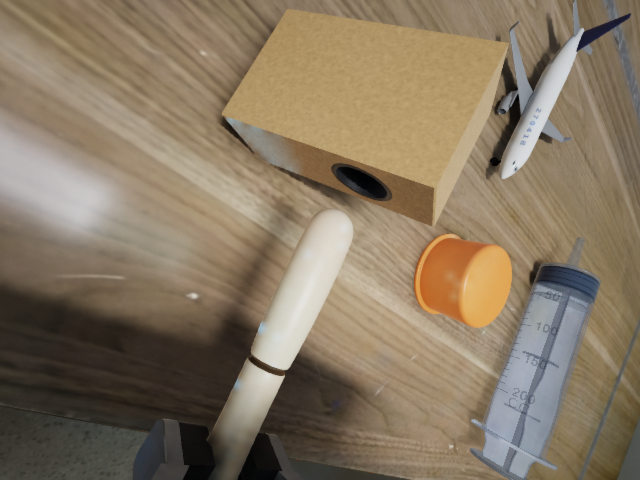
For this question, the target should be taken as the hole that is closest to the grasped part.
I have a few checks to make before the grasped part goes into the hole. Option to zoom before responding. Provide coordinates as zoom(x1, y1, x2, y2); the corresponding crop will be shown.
zoom(210, 100, 480, 370)
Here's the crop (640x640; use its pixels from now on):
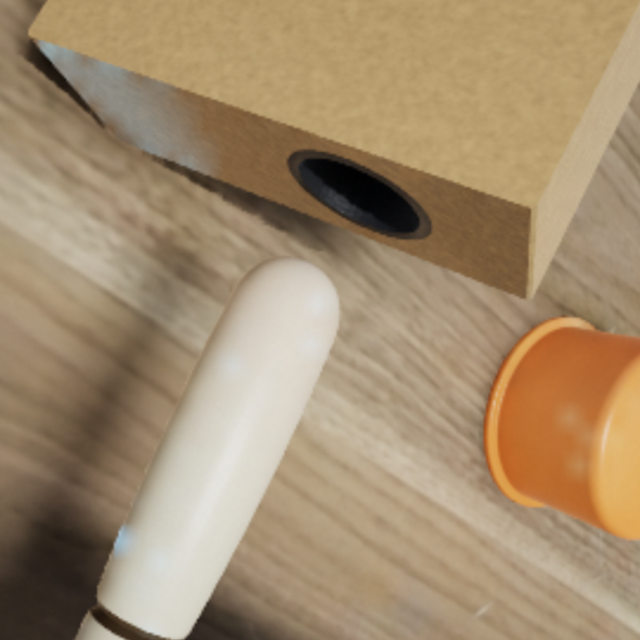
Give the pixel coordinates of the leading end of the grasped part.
(307, 264)
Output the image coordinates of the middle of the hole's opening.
(358, 197)
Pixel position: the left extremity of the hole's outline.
(299, 165)
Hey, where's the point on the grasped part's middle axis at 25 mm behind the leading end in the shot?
(234, 419)
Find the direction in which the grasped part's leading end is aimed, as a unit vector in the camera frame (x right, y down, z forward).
[0.43, -0.89, 0.14]
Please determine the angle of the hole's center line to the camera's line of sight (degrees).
70
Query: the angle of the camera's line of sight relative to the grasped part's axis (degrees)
76
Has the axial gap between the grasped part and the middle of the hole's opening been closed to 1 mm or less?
No
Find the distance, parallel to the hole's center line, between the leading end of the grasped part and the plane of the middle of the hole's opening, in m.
0.0145 m
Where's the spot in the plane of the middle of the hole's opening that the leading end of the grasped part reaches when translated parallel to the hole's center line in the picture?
(353, 180)
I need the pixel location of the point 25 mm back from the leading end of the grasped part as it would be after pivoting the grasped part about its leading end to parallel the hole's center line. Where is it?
(225, 415)
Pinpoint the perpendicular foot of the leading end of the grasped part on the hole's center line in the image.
(314, 277)
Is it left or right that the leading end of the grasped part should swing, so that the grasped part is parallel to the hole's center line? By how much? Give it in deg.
3° right
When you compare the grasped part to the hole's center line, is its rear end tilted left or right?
Right
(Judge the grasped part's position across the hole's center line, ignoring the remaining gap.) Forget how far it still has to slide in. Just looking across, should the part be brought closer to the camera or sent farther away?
farther away
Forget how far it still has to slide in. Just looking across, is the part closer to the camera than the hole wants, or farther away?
closer
